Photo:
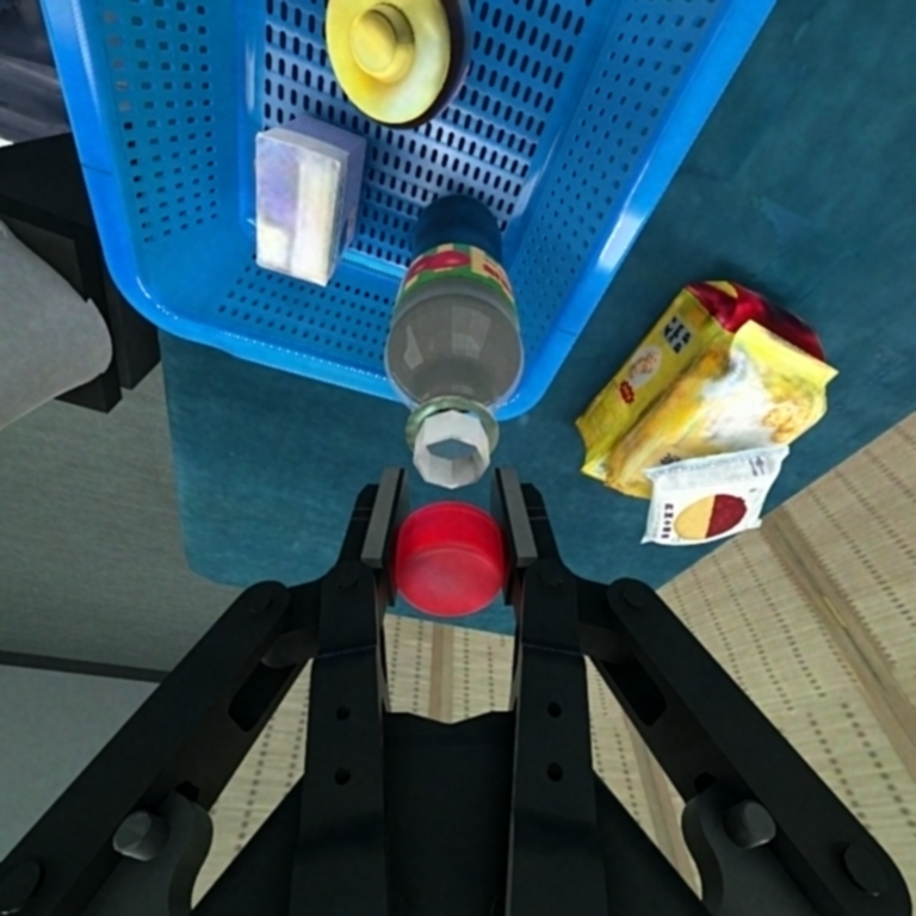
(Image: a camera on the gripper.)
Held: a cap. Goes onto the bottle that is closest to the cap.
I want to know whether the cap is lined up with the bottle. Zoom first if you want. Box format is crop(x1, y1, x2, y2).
crop(320, 360, 590, 630)
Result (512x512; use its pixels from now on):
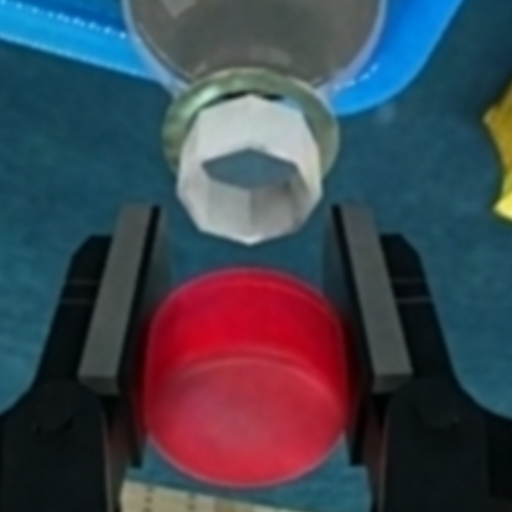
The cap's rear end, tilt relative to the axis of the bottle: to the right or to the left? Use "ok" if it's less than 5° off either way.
ok
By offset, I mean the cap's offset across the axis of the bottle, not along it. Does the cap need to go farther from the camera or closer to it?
Closer to the camera, by 7.1 mm.
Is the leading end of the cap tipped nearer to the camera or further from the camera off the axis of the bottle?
Further
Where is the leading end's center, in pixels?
(246, 346)
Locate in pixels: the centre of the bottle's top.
(249, 195)
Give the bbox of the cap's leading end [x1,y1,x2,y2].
[149, 268, 343, 414]
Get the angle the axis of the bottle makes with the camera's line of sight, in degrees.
45°
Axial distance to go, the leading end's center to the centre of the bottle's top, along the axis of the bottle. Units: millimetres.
26.6 mm
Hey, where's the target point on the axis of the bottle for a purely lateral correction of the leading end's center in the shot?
(246, 319)
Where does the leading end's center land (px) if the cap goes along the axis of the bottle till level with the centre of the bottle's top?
(249, 223)
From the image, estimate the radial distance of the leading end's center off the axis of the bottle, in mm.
7.1 mm
